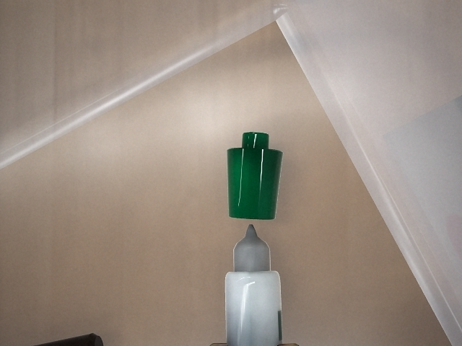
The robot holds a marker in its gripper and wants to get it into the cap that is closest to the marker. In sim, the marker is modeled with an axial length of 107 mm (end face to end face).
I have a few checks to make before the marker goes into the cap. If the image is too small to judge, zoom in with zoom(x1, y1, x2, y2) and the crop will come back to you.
zoom(140, 130, 350, 340)
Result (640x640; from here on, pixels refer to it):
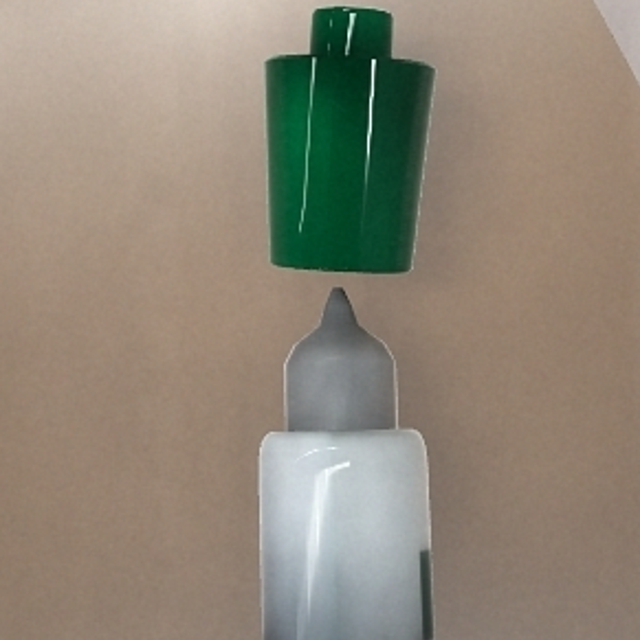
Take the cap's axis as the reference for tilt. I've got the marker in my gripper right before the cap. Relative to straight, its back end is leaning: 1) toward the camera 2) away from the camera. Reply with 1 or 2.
1
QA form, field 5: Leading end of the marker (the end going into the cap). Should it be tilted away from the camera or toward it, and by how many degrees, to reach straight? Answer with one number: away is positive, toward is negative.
-9°
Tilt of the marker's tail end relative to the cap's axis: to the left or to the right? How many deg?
5° right
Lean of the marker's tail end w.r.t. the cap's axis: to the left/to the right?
Right
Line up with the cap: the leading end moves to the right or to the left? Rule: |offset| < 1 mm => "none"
none
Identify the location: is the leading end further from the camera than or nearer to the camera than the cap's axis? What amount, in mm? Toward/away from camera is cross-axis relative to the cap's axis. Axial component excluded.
Hard to tell from this view: somewhere between 4 mm nearer and 15 mm further. A closer look or another angle would help.
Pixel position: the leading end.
(337, 288)
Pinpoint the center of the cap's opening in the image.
(340, 268)
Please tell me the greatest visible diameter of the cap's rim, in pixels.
130
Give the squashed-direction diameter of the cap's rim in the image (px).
7
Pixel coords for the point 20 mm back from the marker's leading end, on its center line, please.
(343, 479)
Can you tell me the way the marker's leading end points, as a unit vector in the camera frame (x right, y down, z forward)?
[-0.02, -0.98, 0.20]
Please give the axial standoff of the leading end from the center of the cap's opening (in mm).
2
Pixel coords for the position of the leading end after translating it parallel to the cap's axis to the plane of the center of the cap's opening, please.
(338, 266)
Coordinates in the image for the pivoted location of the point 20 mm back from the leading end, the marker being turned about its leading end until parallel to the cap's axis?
(328, 475)
